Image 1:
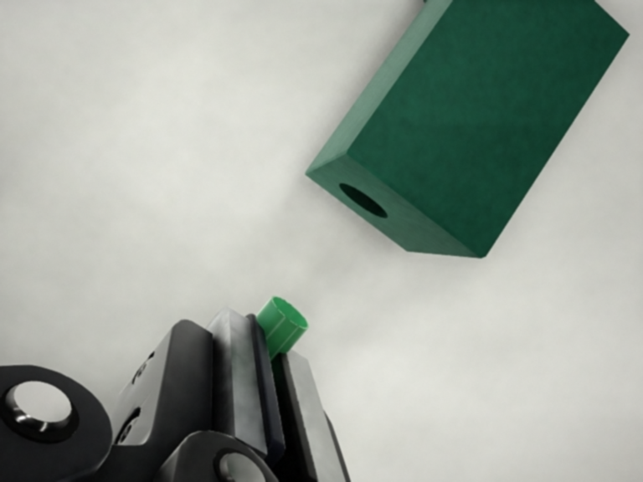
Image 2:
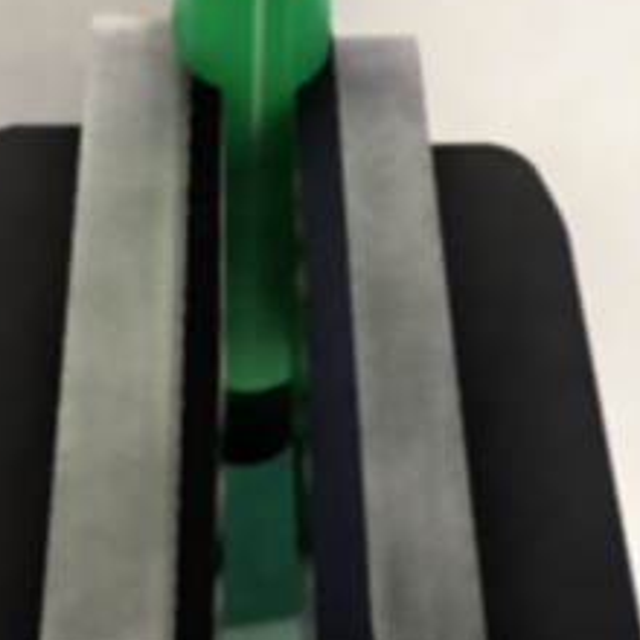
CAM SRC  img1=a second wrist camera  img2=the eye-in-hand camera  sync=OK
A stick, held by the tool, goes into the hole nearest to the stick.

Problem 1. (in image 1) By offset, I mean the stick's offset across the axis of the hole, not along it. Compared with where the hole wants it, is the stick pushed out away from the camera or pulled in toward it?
Pulled in

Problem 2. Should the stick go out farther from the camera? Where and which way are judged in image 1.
Yes

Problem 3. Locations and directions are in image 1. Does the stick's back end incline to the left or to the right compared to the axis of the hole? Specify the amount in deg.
left, 6.0°

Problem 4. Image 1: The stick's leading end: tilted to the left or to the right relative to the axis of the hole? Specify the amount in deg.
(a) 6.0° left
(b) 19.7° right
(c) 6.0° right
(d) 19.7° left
c

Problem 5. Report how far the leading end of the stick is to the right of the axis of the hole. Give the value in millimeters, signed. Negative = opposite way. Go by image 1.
+0.6

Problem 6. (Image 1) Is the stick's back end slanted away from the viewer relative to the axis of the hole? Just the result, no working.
yes

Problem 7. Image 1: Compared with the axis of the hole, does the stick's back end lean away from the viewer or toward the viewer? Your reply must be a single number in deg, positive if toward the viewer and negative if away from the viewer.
-14.8
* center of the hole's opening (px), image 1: (363, 200)
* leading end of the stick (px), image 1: (290, 312)
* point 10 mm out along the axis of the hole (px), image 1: (330, 247)
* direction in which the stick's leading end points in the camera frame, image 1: [0.64, -0.75, -0.14]
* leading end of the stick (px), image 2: (248, 340)
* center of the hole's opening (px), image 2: (241, 406)
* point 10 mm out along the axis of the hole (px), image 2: (242, 367)
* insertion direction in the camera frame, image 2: [-0.06, 0.37, 0.93]
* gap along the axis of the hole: 22.9 mm
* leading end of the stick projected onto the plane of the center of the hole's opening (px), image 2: (245, 435)
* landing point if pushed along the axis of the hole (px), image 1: (367, 200)
